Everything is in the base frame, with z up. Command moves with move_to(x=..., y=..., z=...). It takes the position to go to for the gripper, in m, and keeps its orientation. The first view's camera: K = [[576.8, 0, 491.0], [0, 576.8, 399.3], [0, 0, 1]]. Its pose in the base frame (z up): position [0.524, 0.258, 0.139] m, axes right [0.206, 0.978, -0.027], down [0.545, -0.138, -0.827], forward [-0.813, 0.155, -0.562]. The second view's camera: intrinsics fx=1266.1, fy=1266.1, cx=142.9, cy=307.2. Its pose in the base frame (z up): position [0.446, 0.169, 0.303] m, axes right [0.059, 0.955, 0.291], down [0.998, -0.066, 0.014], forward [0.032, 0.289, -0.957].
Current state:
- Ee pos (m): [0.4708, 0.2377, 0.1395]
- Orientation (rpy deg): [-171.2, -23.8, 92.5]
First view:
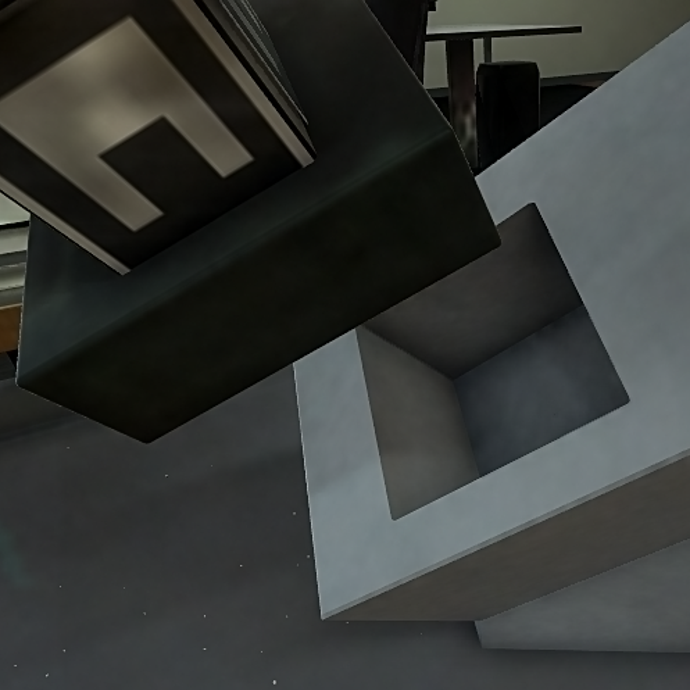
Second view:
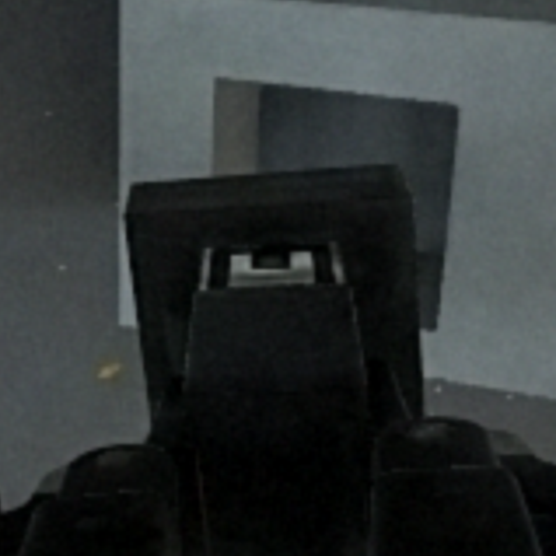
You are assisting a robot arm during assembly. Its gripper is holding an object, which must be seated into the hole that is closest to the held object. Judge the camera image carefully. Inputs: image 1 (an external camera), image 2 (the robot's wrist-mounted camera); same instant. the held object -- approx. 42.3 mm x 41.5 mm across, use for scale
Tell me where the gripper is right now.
[0.4708, 0.2377, 0.1395]

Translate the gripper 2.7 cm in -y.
move_to(x=0.4708, y=0.2107, z=0.1395)
